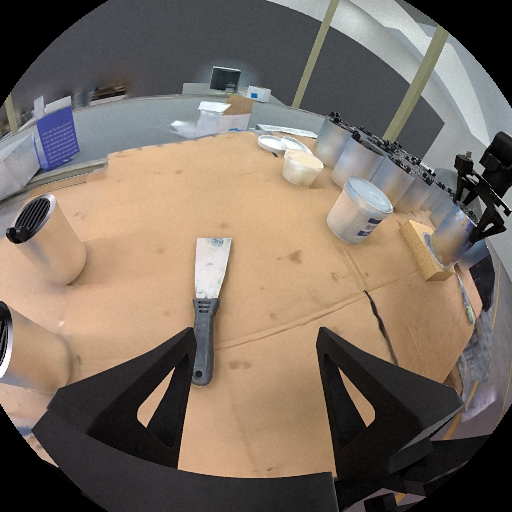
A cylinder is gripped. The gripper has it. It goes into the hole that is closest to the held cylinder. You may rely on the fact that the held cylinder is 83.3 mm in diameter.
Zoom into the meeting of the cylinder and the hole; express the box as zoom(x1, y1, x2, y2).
zoom(380, 150, 500, 270)
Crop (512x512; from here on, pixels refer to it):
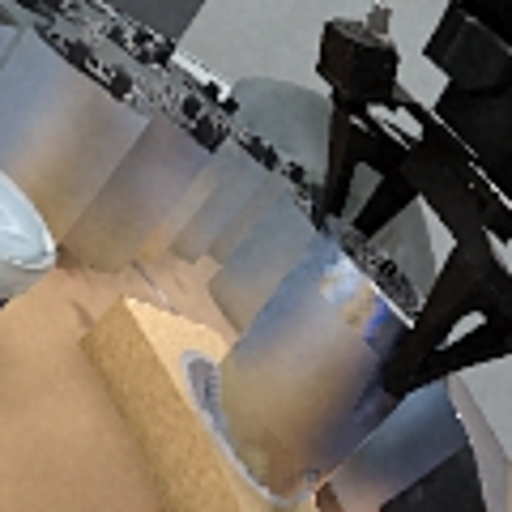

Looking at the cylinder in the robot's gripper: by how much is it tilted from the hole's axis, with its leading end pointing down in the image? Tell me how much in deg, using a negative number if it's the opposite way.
5

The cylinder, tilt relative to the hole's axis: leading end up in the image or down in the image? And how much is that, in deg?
5 degrees down

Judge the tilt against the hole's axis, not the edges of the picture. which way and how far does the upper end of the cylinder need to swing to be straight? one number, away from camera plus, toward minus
+7°
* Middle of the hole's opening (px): (240, 424)
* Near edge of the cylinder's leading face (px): (237, 458)
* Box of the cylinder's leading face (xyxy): [204, 372, 313, 502]
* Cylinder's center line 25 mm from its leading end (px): (290, 402)
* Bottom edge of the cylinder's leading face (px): (309, 497)
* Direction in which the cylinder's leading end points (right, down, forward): [-0.09, 0.62, 0.78]
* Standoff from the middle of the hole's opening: 7.2 mm
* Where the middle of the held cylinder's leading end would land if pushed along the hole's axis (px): (251, 443)
